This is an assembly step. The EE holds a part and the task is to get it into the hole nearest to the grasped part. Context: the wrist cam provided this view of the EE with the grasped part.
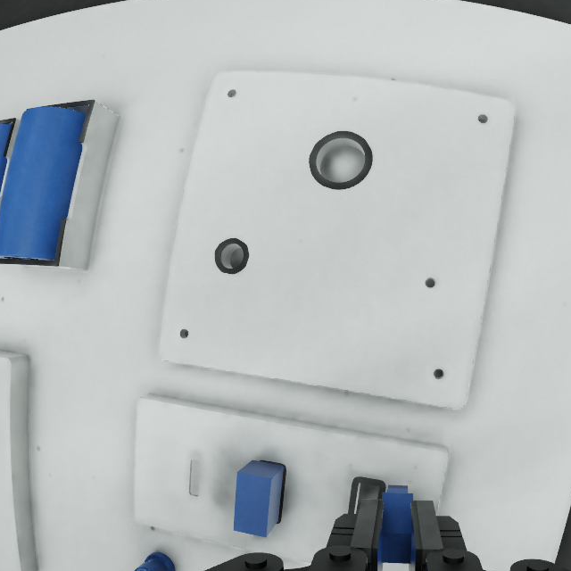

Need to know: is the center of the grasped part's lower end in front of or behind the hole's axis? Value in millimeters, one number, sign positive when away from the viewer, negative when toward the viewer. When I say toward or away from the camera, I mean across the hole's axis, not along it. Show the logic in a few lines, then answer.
Leading end at (396,510), hole at (365,510)
Gap along the axis ≈ 9.7 mm
Pushed straight in, it lands at (397,500)
Its miss has a component of 16.0 px toward the viewer
Scale that way ≈ 2.68 px/mm
Offset = 16.0 / 2.68 = 6.0 mm
Final answer: -6.0
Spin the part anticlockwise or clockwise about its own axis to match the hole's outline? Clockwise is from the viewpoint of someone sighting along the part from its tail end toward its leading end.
Clockwise
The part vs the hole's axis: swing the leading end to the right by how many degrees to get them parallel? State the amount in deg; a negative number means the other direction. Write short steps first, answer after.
Leading end at (396,510)
20 mm back along its center line: (396,538)
If it were straight, that would be at (394,533)
The difference has a component of 3.0 px to the right
At about 3.42 px/mm, that's 3.0 / 3.42 = 0.9 mm
Its tail end leans asin(0.9 / 20) = 3° that way, so its leading end points to the left
Final answer: 3
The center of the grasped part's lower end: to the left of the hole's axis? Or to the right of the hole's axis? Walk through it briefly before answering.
Leading end at (396,510), hole at (365,510)
Gap along the axis ≈ 9.7 mm
Pushed straight in, it lands at (397,500)
Its miss has a component of 30.3 px to the right
Scale that way ≈ 2.87 px/mm
Offset = 30.3 / 2.87 = 10.6 mm
Final answer: Right
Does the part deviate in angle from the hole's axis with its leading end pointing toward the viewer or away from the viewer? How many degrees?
4° toward
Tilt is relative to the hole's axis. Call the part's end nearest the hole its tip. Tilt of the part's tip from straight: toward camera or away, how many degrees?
Toward, 4°
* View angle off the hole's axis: 21°
